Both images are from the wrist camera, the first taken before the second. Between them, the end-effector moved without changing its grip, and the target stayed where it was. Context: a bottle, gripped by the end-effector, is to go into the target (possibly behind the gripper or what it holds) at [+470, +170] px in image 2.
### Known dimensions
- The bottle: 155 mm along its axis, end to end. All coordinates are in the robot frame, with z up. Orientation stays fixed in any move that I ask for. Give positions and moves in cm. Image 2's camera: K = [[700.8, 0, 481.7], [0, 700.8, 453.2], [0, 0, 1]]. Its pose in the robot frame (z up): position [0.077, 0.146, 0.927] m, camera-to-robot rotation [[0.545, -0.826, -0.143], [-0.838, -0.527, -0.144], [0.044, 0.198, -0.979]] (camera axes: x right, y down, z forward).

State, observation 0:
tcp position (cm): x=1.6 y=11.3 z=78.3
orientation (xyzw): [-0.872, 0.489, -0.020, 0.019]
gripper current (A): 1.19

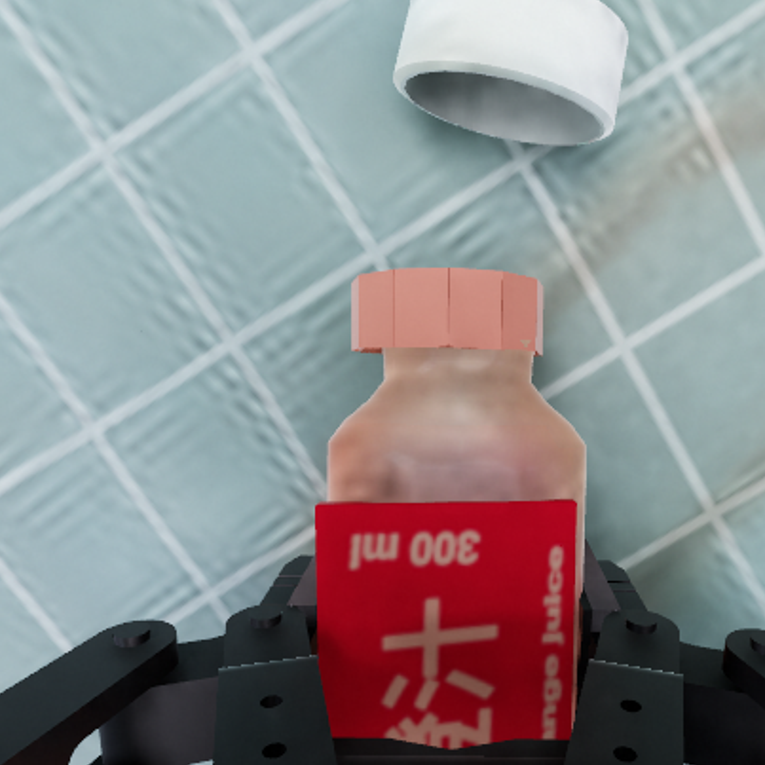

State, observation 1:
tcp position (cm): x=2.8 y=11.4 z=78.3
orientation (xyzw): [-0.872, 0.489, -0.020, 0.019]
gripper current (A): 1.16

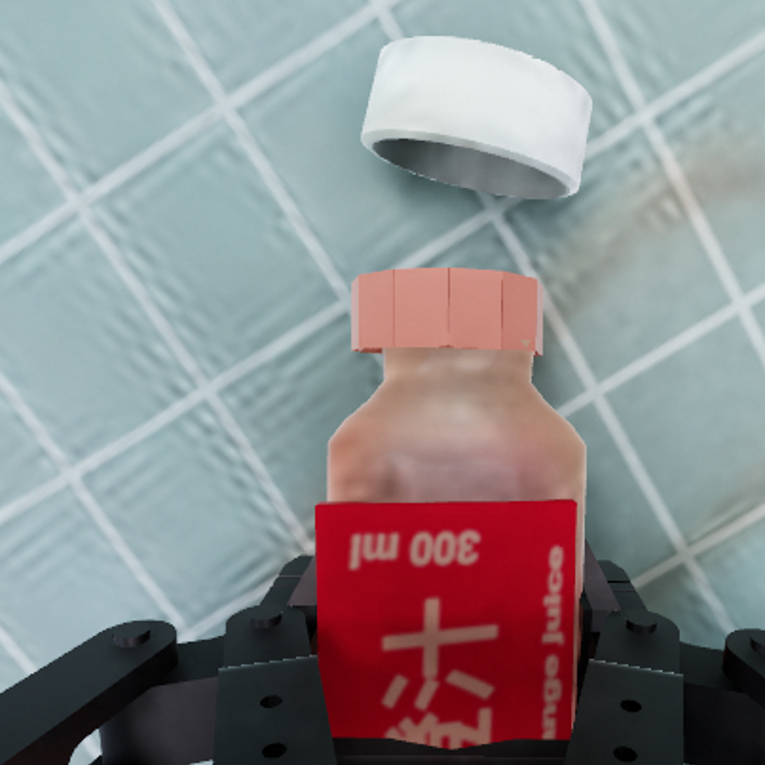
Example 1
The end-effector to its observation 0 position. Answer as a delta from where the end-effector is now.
x=-1.2 y=-0.1 z=0.0
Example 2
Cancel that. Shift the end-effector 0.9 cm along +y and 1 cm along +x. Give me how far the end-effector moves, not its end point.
x=1.0 y=0.9 z=0.0
